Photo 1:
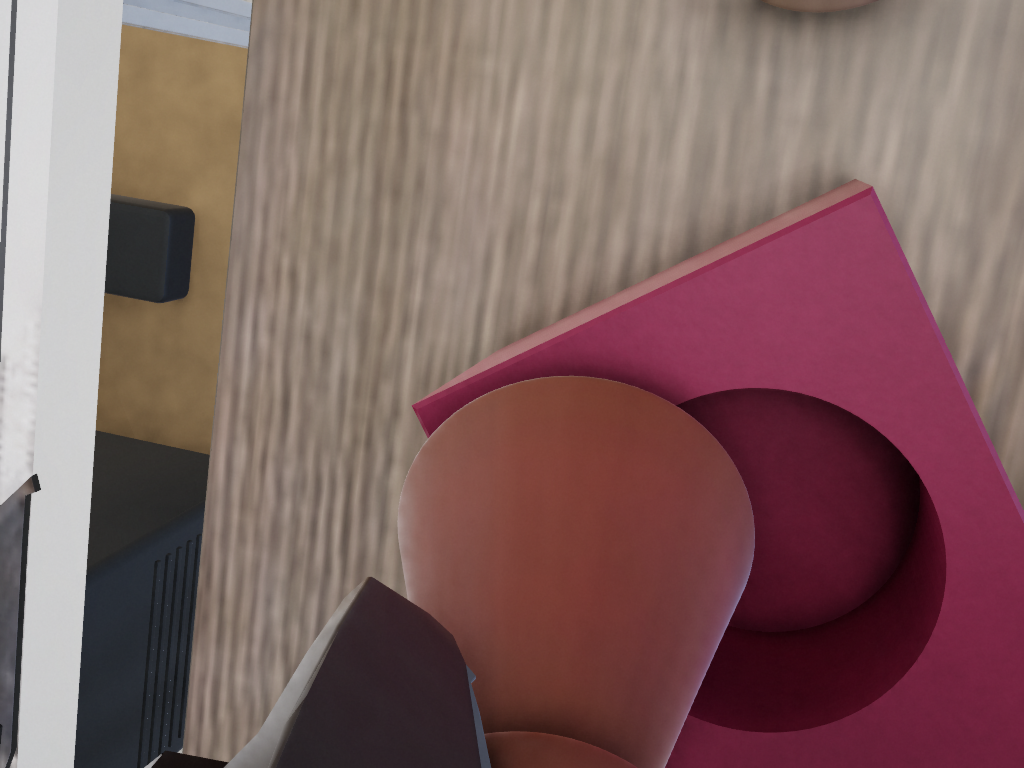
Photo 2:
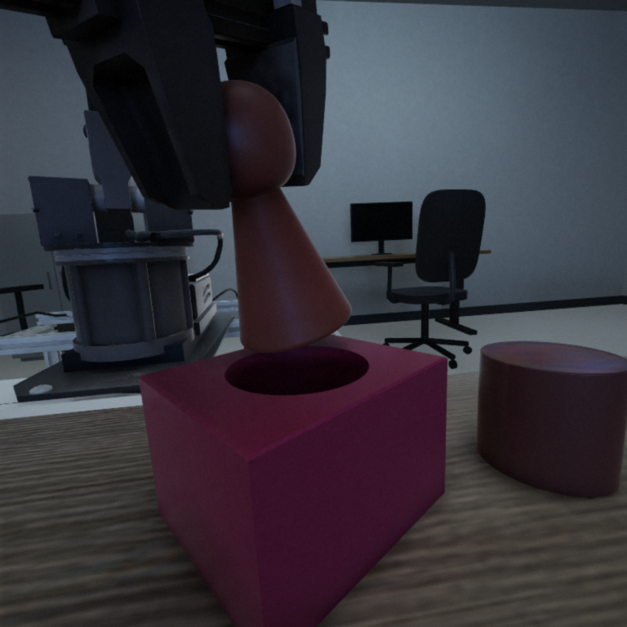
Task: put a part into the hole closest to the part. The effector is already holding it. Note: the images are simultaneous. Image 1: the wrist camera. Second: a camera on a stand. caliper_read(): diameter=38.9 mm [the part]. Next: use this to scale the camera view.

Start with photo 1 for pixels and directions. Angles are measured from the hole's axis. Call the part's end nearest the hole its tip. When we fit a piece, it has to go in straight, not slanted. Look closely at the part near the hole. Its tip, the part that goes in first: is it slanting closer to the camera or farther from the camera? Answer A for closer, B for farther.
A
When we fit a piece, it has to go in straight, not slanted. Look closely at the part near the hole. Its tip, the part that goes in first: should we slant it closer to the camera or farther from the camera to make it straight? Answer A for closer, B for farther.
B
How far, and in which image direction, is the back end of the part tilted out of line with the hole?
11° to the right
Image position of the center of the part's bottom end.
[574, 532]
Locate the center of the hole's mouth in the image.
[756, 564]
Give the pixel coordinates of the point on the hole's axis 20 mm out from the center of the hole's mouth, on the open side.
[749, 629]
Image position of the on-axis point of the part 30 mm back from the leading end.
[553, 714]
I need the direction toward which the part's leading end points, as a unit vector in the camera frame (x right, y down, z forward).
[0.11, -0.43, 0.90]
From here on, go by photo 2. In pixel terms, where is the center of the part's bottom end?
[296, 324]
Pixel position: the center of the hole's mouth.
[297, 365]
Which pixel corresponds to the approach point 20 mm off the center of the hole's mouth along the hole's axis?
[293, 296]
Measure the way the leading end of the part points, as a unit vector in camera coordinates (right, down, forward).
[0.26, 0.90, 0.35]
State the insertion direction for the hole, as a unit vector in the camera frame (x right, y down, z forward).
[0.05, 0.98, 0.18]
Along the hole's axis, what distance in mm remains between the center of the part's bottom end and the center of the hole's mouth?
7.8 mm
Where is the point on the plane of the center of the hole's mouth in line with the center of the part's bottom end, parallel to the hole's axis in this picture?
[298, 346]
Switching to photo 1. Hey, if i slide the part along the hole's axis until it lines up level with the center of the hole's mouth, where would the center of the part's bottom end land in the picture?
[586, 512]
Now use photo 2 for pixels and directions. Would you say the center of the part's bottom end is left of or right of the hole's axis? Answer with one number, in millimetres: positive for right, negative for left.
0.6
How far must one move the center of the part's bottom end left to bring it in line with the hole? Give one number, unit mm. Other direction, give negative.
0.6
